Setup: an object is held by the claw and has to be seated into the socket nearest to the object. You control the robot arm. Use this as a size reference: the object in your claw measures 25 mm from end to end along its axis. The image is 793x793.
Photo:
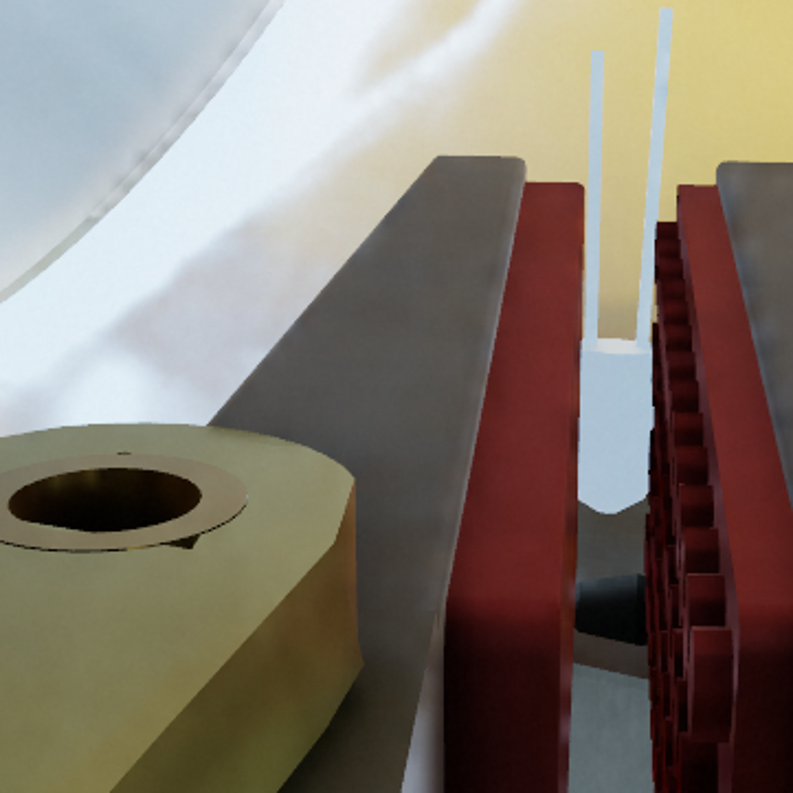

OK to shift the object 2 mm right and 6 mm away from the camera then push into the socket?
Not yet. Swing the object's rear end 10.6 degrees towards the camera, pivoting on its leading end. Then make that move, and slide it straight in.
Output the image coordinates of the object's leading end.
(607, 510)
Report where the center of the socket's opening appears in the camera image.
(638, 608)
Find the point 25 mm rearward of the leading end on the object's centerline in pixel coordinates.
(635, 11)
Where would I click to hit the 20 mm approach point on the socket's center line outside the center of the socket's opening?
(658, 260)
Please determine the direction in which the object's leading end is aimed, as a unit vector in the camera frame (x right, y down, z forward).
[-0.05, 0.97, 0.22]
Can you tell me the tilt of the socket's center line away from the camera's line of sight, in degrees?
64.9 degrees
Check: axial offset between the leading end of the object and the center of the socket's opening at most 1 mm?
No
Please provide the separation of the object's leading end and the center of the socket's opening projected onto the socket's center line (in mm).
8 mm
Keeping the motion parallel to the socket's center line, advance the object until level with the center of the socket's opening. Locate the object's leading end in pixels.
(599, 657)
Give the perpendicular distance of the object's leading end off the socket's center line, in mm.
7 mm
